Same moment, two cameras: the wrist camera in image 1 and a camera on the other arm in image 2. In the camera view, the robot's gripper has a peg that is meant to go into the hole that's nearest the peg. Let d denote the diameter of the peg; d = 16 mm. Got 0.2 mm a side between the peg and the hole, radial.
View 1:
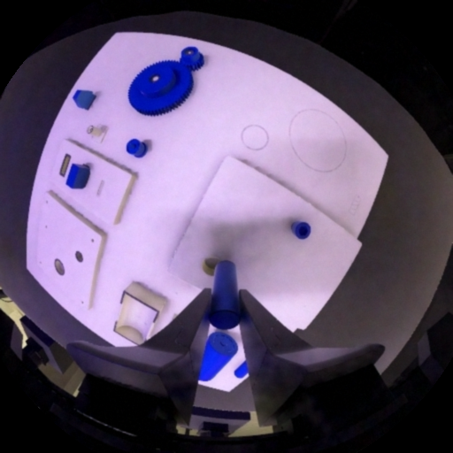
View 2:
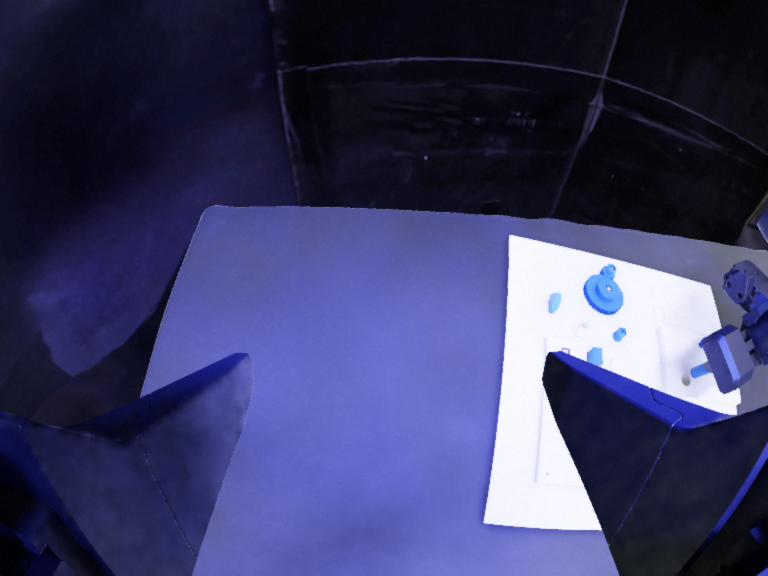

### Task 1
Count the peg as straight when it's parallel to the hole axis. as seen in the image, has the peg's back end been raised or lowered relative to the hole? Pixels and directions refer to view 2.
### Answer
it's been lowered.
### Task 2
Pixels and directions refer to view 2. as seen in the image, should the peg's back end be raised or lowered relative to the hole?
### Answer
it should be raised.
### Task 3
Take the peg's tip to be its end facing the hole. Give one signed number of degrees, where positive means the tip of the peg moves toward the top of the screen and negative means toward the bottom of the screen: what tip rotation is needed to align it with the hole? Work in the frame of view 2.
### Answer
-10
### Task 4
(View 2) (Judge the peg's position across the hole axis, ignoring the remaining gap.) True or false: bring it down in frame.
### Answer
True
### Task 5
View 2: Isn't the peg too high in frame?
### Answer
Yes
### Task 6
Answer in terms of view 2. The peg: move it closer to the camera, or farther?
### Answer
Closer
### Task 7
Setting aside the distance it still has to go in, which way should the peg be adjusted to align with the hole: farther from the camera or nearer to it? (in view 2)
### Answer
Nearer
